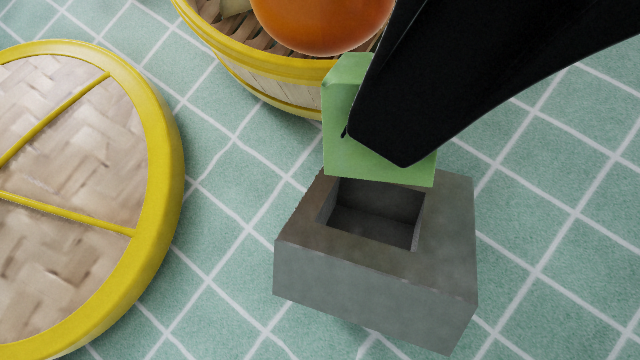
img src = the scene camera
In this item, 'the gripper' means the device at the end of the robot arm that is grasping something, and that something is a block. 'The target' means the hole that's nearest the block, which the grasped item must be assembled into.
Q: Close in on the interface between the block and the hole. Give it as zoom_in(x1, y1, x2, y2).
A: zoom_in(220, 80, 460, 320)
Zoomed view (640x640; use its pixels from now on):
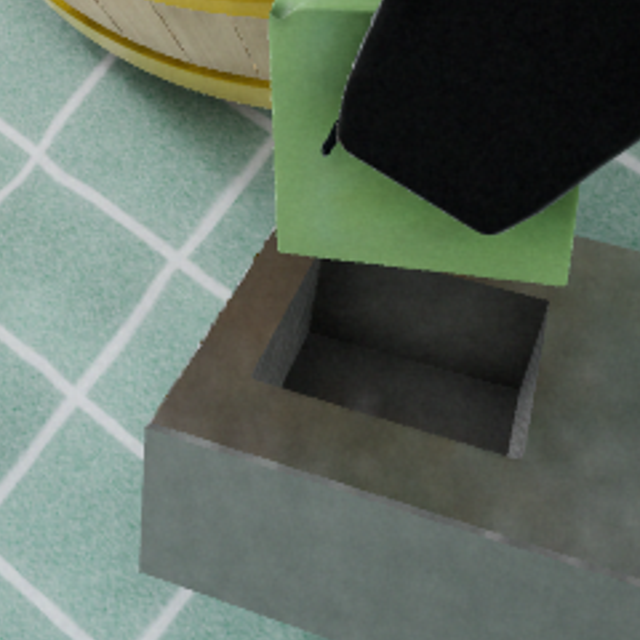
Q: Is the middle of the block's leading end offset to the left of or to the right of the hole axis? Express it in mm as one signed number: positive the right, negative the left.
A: -1.1
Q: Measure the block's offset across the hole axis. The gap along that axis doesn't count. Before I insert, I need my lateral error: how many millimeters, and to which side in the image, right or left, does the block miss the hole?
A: 1.1 mm, left
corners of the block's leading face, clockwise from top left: [332, 138], [570, 155], [568, 289], [276, 258]
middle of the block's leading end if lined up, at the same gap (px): [443, 199]
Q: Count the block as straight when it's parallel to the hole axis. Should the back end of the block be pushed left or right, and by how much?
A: Right, 9°
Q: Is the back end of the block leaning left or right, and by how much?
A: Left, 9°
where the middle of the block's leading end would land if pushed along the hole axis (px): [402, 340]
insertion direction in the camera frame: [-0.10, 0.82, 0.57]
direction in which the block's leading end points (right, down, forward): [0.04, 0.84, 0.54]
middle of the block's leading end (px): [434, 203]
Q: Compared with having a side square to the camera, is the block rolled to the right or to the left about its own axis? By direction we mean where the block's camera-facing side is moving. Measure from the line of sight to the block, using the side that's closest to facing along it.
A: left
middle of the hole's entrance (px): [411, 336]
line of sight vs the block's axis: 61°
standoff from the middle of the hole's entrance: 23.6 mm
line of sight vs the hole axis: 53°
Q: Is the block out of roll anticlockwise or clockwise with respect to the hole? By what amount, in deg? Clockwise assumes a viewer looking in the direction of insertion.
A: anticlockwise, 4°
